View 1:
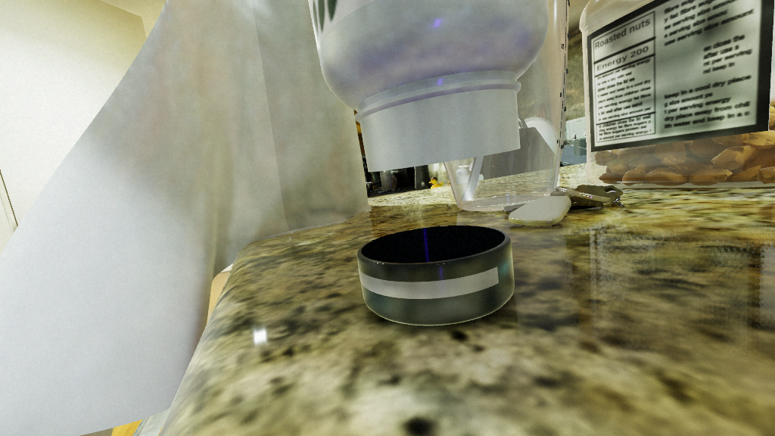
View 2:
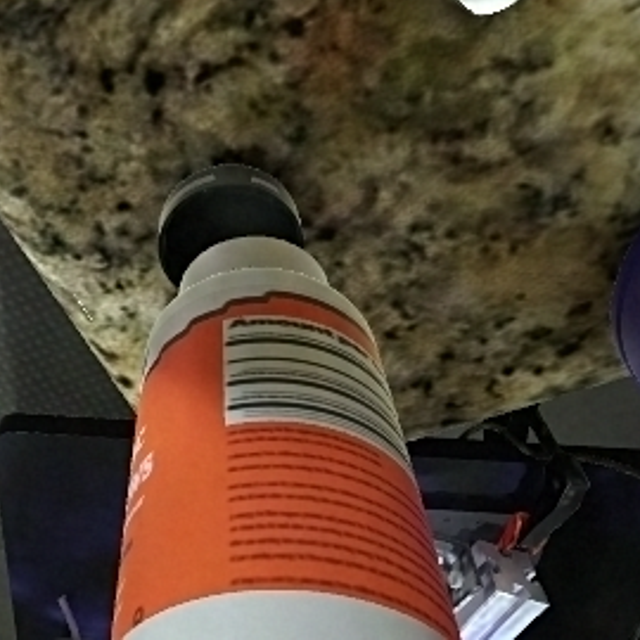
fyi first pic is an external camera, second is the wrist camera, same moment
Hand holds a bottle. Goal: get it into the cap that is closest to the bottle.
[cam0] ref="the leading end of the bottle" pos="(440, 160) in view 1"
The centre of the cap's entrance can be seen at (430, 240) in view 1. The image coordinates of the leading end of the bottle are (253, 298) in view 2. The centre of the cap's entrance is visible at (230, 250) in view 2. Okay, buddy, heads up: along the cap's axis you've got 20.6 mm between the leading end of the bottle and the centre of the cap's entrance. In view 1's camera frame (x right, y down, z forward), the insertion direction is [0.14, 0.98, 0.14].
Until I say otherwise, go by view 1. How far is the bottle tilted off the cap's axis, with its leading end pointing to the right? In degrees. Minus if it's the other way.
1
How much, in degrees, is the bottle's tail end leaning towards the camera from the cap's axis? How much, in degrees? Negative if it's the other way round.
3
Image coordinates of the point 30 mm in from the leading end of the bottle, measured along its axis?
(424, 30)
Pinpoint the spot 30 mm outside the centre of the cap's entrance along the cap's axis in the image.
(416, 125)
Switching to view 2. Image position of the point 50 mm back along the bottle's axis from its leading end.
(266, 465)
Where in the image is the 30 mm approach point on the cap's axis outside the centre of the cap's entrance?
(235, 317)
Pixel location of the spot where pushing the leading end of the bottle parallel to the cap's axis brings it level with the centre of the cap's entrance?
(247, 254)
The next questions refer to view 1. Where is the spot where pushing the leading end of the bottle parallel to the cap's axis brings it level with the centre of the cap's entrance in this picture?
(449, 239)
